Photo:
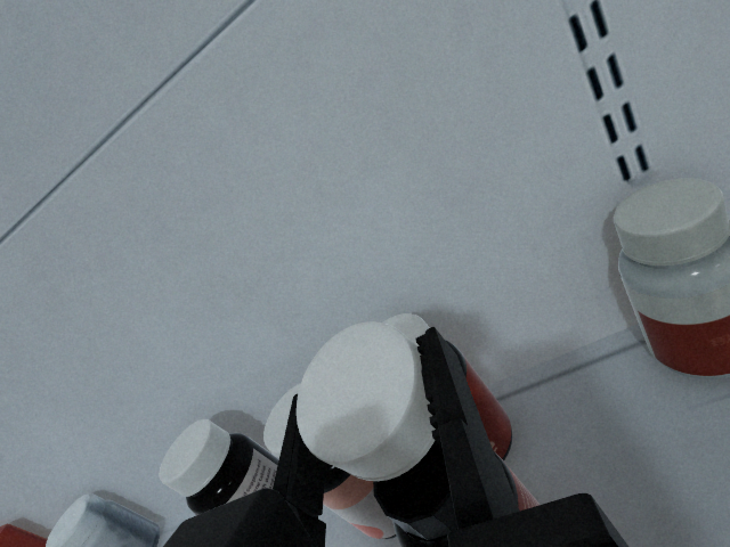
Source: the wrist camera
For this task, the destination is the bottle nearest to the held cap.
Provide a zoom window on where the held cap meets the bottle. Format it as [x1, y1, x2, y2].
[230, 177, 600, 547]
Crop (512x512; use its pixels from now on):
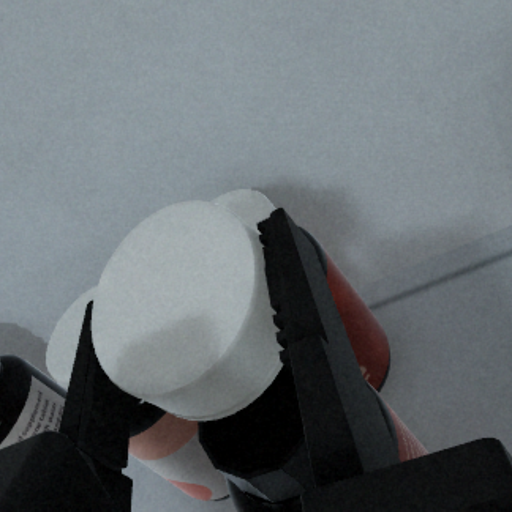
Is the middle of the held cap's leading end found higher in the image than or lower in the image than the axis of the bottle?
Higher
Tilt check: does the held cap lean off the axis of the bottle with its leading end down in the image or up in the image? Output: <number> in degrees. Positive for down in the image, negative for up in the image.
-8
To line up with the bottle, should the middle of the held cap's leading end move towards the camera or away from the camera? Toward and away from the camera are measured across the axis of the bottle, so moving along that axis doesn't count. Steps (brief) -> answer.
Leading end at (210, 315), bottle at (255, 401)
Gap along the axis ≈ 42.7 mm
Pushed straight on, it lands at (290, 396)
Its miss has a component of 25.4 px towards the camera
Scale that way ≈ 2.91 px/mm
Offset = 25.4 / 2.91 = 8.7 mm
Answer: Away
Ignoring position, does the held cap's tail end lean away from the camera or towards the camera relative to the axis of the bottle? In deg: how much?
Towards, 10°
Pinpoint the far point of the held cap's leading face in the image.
(158, 271)
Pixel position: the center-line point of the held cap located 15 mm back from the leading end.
(176, 293)
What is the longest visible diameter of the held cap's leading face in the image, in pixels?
198 px
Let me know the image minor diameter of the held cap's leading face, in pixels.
154 px
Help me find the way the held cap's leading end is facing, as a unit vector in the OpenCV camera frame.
[0.56, 0.55, 0.62]
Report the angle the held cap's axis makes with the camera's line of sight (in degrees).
38°
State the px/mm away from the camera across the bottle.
2.8
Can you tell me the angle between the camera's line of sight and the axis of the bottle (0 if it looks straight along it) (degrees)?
40°
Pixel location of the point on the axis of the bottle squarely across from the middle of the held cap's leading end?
(172, 324)
